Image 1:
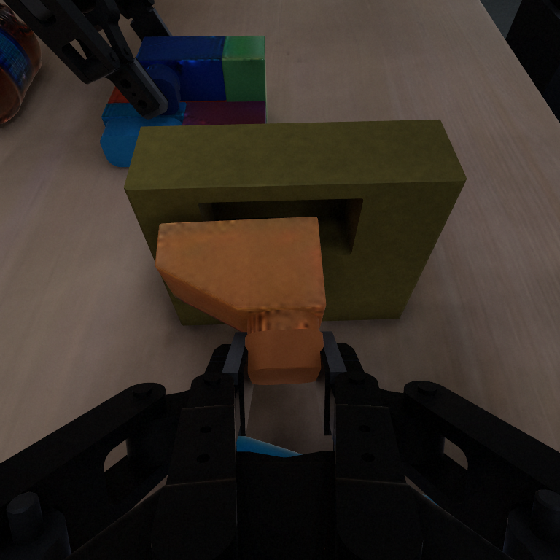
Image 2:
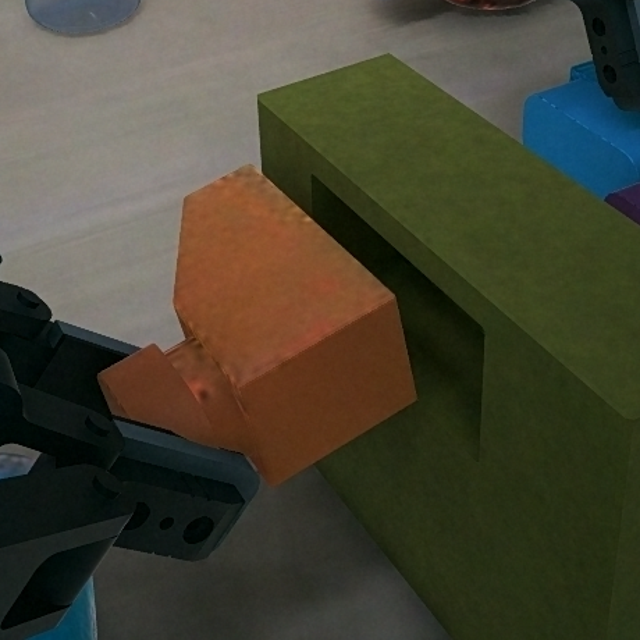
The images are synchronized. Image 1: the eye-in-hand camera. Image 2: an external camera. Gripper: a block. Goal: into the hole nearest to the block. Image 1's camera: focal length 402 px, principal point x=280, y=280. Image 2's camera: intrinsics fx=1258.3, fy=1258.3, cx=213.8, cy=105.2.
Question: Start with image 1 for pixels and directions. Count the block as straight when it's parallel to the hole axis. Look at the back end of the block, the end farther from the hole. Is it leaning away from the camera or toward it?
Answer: Away

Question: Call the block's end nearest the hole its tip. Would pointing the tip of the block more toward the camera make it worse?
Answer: Yes

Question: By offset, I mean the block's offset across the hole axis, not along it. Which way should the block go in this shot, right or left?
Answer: It should go right.

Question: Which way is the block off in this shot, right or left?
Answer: It's off to the left.

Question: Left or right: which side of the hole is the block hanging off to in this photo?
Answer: left
